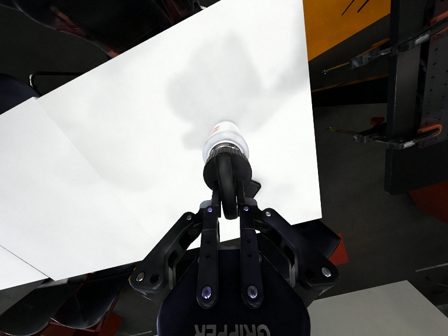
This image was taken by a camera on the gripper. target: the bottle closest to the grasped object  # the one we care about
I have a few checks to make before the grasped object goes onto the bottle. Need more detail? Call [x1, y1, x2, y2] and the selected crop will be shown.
[180, 120, 280, 220]
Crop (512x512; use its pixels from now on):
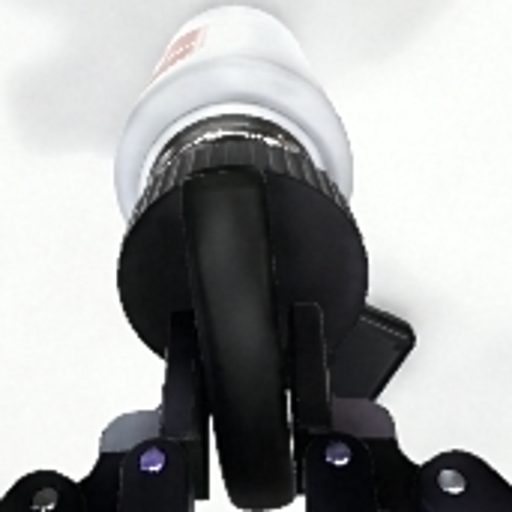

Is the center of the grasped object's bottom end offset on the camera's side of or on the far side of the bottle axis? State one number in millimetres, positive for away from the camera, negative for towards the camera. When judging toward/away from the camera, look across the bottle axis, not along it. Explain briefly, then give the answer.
Leading end at (241, 247), bottle at (233, 216)
Gap along the axis ≈ 21.1 mm
Pushed straight on, it lands at (240, 220)
Its miss has a component of 3.4 px away from the camera
Scale that way ≈ 2.83 px/mm
Offset = 3.4 / 2.83 = 1.2 mm
=> 1.2

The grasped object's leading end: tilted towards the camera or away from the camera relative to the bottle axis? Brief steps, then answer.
Leading end at (241, 247)
50 mm back along its center line: (245, 349)
If it were straight, that would be at (243, 336)
The difference has a component of 13.8 px away from the camera
At about 3.64 px/mm, that's 13.8 / 3.64 = 3.8 mm
Its back end leans asin(3.8 / 50) = 4° that way, so its leading end points towards the camera
=> towards

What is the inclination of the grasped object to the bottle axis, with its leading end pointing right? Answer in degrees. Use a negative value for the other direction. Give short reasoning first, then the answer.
Leading end at (241, 247)
50 mm back along its center line: (245, 349)
If it were straight, that would be at (243, 336)
The difference has a component of 1.1 px right
At about 4.27 px/mm, that's 1.1 / 4.27 = 0.3 mm
Its back end leans asin(0.3 / 50) = 0° that way
=> 0

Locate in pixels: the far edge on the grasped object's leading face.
(242, 339)

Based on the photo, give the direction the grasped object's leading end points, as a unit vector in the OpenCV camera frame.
[0.00, -0.48, 0.88]

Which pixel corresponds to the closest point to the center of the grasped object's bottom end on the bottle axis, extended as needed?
(233, 243)
